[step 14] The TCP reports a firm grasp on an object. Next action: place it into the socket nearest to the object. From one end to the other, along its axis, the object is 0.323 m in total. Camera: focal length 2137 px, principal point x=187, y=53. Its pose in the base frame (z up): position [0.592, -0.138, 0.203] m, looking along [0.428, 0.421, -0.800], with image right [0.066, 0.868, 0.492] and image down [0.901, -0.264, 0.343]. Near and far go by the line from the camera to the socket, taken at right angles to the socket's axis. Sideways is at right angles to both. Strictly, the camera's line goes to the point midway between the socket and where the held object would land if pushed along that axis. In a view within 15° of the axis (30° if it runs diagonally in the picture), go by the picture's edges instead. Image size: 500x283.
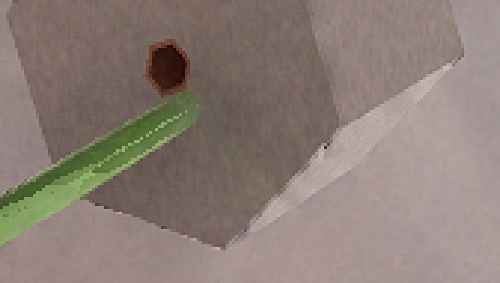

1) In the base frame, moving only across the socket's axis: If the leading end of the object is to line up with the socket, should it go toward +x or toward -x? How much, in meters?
0.003 m -x
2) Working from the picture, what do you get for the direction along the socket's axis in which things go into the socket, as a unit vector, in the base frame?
[0.22, 0.81, -0.55]
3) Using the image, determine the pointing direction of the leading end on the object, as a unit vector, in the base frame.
[0.26, 0.74, -0.62]
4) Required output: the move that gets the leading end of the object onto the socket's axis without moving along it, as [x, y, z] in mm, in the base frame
[-3.3, -1.0, -2.8]
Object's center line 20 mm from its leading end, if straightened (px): x=92, y=155
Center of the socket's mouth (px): x=167, y=67
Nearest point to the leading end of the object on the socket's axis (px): x=163, y=69
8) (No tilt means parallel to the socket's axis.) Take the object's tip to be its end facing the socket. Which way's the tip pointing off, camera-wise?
Away from the camera.
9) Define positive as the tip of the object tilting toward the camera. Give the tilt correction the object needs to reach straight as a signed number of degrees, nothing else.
6
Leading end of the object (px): x=188, y=107
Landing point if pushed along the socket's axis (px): x=192, y=104
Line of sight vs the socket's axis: 30 degrees
